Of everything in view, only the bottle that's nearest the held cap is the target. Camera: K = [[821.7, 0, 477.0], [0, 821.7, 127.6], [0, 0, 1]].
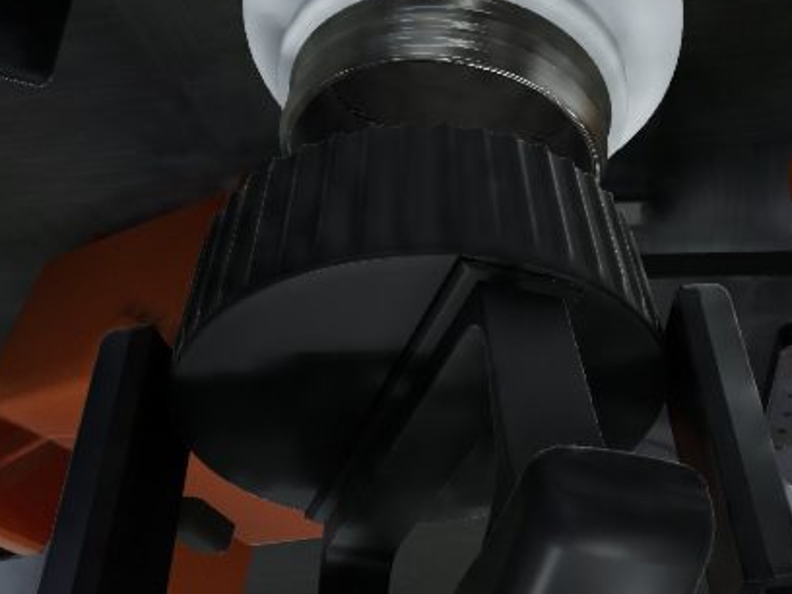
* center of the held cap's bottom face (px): x=421, y=282
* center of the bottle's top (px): x=441, y=174
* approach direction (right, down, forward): [0.08, -0.73, 0.67]
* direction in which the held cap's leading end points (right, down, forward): [-0.06, -0.65, 0.76]

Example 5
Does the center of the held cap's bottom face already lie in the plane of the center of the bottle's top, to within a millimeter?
no
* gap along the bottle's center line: 0.0229 m
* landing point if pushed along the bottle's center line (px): x=438, y=171
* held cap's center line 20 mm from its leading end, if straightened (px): x=404, y=402
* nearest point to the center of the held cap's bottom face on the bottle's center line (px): x=425, y=284

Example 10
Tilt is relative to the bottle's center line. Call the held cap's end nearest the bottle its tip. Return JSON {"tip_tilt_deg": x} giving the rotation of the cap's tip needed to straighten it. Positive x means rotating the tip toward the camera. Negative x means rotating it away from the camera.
{"tip_tilt_deg": 8}

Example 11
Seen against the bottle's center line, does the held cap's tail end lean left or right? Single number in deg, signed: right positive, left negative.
7

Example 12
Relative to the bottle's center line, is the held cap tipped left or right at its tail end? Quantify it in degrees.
right, 7 degrees

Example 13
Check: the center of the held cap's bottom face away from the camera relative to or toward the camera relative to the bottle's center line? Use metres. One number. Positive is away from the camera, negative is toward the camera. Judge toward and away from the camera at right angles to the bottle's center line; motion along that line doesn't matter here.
-0.0005

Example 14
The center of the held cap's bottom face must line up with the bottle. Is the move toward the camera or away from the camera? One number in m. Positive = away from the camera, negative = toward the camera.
0.0005
